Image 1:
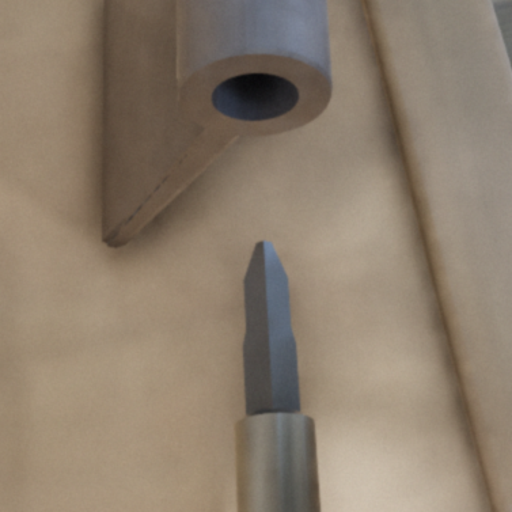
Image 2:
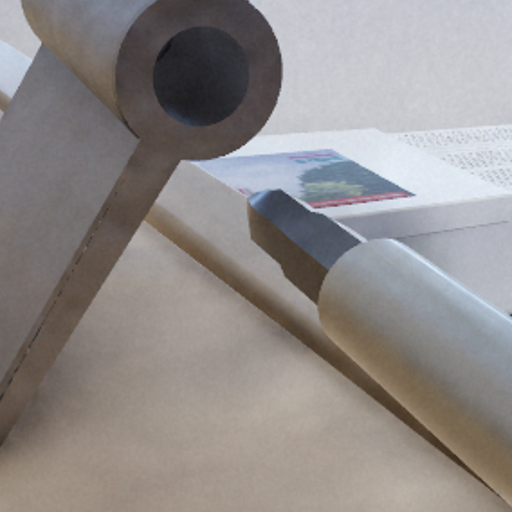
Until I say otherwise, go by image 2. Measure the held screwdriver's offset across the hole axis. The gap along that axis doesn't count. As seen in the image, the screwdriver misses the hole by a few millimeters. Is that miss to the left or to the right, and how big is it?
To the left, 1 mm
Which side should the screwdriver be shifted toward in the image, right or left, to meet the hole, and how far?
Right, 1 mm
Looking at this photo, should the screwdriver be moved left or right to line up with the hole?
It should be moved right.
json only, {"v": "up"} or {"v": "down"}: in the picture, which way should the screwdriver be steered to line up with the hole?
{"v": "up"}
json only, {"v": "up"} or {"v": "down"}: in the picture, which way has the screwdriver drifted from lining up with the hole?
{"v": "down"}
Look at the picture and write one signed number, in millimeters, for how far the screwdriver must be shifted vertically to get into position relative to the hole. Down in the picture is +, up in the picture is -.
-8 mm
